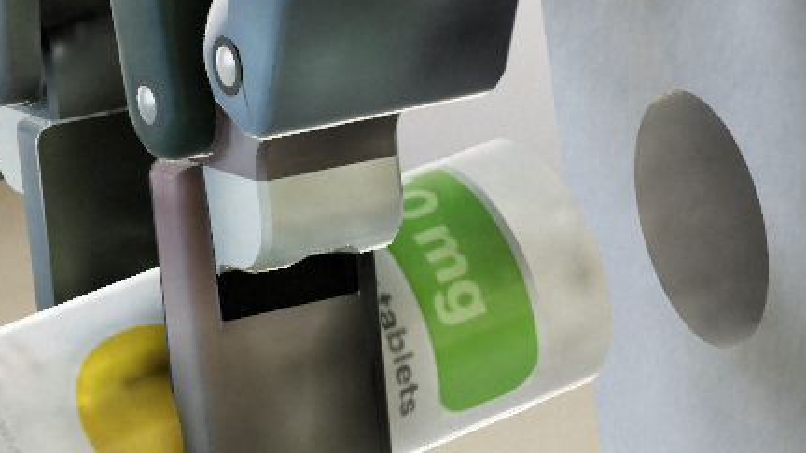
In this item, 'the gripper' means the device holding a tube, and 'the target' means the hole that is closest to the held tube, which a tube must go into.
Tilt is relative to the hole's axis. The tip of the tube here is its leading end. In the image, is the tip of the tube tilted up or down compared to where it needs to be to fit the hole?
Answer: up

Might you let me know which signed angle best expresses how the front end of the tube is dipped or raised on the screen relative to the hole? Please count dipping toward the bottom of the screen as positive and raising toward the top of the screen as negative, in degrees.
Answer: -7°

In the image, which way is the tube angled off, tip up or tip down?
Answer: Tip up

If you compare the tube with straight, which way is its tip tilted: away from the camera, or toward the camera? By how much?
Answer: Away from the camera, 3 degrees

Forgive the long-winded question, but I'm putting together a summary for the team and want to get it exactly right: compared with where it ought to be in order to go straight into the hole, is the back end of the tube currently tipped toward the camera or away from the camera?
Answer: Toward

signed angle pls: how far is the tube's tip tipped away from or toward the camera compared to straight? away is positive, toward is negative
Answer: +3°
